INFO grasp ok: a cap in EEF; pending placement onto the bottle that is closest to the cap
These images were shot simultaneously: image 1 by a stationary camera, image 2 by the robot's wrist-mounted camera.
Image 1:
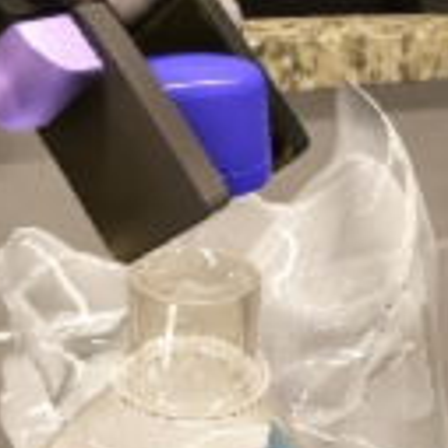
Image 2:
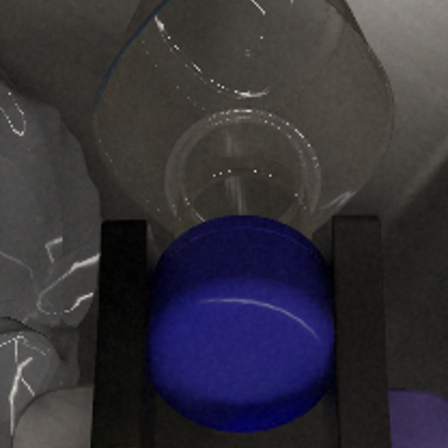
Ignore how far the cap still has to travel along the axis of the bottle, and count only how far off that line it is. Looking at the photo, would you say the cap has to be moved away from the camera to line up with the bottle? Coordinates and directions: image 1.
No
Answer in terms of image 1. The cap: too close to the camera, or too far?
Too far
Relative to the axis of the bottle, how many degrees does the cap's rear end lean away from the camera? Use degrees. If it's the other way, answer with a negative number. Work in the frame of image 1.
1
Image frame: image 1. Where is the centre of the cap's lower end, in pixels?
(186, 176)
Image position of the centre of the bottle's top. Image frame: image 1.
(194, 273)
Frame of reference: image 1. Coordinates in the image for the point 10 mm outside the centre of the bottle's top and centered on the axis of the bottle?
(195, 222)
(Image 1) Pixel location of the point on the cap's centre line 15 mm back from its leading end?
(181, 92)
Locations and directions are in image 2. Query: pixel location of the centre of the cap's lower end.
(241, 294)
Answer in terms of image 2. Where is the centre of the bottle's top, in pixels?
(243, 231)
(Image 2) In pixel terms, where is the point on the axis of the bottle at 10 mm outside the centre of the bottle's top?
(243, 258)
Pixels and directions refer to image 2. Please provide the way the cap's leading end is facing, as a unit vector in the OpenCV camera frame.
[0.03, -0.60, 0.80]
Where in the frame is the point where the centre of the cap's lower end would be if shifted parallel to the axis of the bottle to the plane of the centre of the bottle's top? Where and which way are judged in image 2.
(241, 242)
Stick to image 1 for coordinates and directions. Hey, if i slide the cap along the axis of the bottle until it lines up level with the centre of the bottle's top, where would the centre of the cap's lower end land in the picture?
(185, 269)
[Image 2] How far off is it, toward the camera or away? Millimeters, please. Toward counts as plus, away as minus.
-2.1 mm
